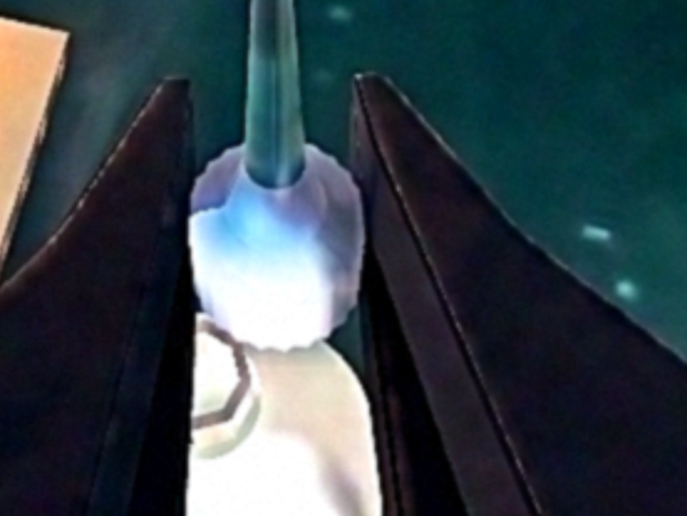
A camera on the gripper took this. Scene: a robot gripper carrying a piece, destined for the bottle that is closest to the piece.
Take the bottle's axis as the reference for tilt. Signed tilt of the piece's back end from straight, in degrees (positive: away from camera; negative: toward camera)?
+6°
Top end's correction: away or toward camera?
toward
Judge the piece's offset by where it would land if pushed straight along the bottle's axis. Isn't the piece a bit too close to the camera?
Yes
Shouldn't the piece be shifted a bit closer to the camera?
No
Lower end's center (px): (276, 266)
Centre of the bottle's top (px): (198, 373)
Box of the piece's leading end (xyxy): [190, 188, 363, 353]
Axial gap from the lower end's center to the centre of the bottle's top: 33.6 mm
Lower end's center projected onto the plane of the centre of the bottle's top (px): (279, 378)
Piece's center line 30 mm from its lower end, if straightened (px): (272, 114)
